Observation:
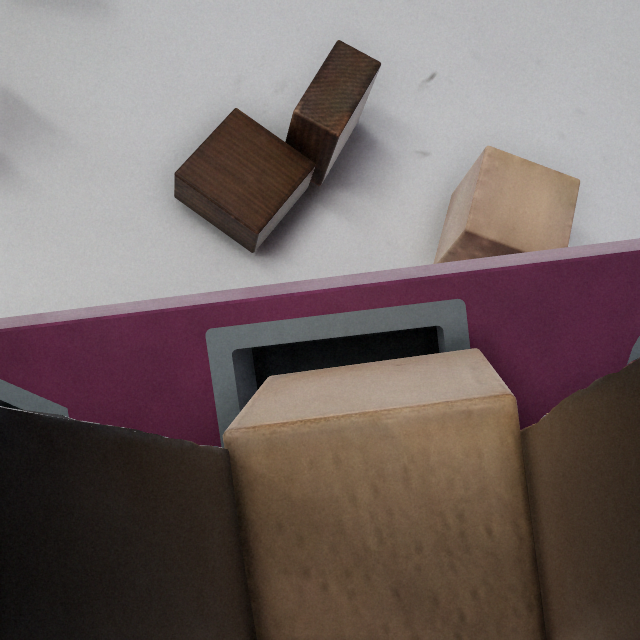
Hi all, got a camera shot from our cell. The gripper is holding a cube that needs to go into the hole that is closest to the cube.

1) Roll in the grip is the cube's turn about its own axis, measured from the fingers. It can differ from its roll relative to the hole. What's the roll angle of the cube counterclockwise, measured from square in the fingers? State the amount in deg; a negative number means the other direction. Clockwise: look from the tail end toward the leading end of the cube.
1

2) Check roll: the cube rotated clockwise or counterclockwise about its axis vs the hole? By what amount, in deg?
Counterclockwise, 1 degree

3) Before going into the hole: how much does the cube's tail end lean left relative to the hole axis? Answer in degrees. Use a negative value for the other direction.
0

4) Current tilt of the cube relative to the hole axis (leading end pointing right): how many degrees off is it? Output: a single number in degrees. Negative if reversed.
0

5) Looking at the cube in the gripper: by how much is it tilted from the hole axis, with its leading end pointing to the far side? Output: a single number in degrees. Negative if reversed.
-1

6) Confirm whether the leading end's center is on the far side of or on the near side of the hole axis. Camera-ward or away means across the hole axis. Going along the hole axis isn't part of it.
Far side

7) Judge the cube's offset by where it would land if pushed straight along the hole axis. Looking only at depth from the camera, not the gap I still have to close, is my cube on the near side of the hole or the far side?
It's on the far side.
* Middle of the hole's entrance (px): (348, 440)
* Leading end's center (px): (386, 463)
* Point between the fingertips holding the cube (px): (378, 430)
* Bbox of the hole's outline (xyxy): [231, 324, 465, 549]
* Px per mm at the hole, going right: 6.7
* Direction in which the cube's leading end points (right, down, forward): [0.09, -0.12, 0.99]
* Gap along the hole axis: 4.6 mm
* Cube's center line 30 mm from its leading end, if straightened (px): (388, 550)
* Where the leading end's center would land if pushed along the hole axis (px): (386, 454)
